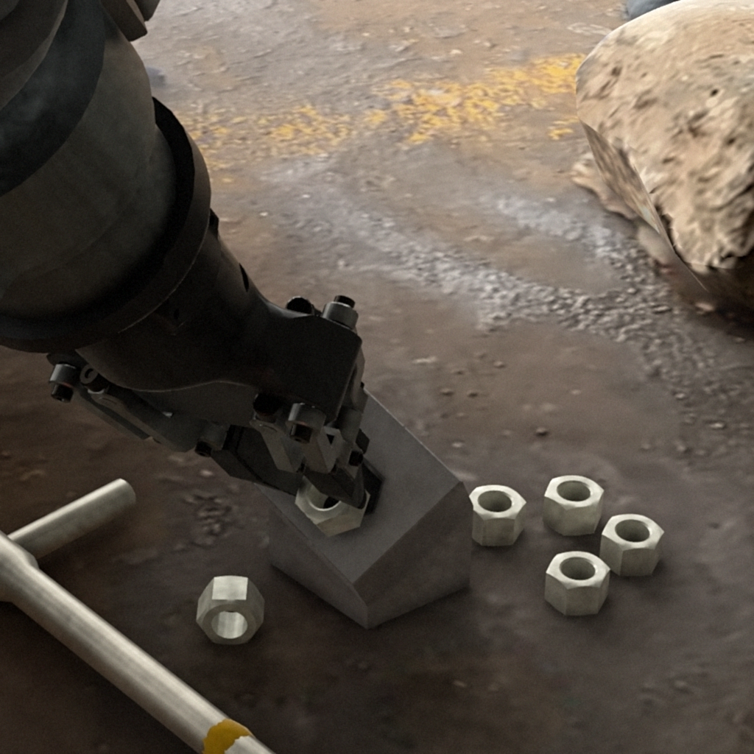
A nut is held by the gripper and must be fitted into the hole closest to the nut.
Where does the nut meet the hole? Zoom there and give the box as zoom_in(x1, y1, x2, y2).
zoom_in(190, 440, 380, 630)
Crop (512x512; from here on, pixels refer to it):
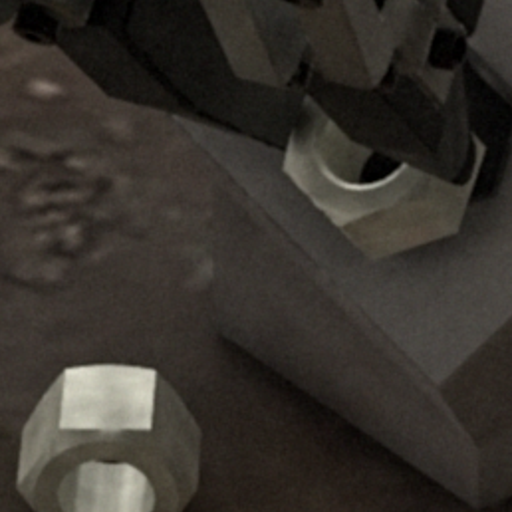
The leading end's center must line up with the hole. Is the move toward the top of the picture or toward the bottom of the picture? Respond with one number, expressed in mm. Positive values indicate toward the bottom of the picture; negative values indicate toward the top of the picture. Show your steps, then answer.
Leading end at (404, 180), hole at (430, 129)
Gap along the axis ≈ 5.5 mm
Pushed straight in, it lands at (413, 194)
Its miss has a component of 63.9 px toward the bottom of the picture
Scale that way ≈ 7.59 px/mm
Offset = 63.9 / 7.59 = 8.4 mm
=> -8.4
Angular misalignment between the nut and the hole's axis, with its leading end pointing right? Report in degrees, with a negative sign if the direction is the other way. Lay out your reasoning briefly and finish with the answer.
Leading end at (404, 180)
10 mm back along its center line: (377, 150)
If it were straight, that would be at (386, 153)
The difference has a component of 9.9 px left
At about 8.05 px/mm, that's 9.9 / 8.05 = 1.2 mm
Its rear end leans asin(1.2 / 10) = 7° that way, so its leading end points right
=> 7
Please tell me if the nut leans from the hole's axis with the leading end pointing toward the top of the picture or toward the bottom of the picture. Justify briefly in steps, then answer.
Leading end at (404, 180)
10 mm back along its center line: (377, 150)
If it were straight, that would be at (386, 153)
The difference has a component of 4.4 px toward the top of the picture
At about 7.75 px/mm, that's 4.4 / 7.75 = 0.6 mm
Its rear end leans asin(0.6 / 10) = 3° that way, so its leading end points toward the bottom of the picture
=> Down
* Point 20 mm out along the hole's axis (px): (396, 74)
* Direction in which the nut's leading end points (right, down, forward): [0.31, 0.42, 0.85]
